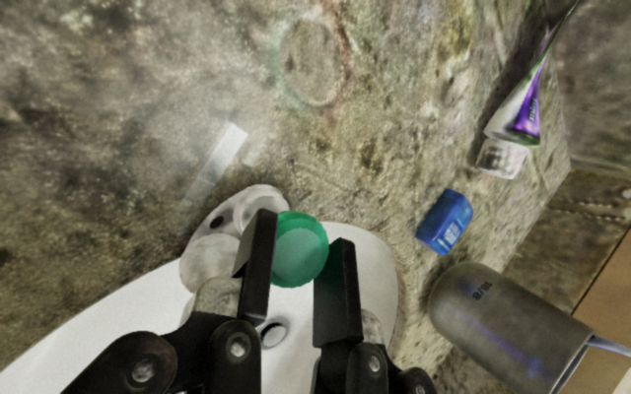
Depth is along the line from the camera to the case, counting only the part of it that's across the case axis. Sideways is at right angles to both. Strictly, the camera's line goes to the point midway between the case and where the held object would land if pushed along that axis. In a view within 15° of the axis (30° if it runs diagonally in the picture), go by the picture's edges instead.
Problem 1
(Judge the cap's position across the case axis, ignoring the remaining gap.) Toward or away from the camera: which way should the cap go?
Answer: Toward the camera
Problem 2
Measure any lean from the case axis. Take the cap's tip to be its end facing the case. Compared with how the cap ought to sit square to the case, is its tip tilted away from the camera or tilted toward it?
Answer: Away from the camera
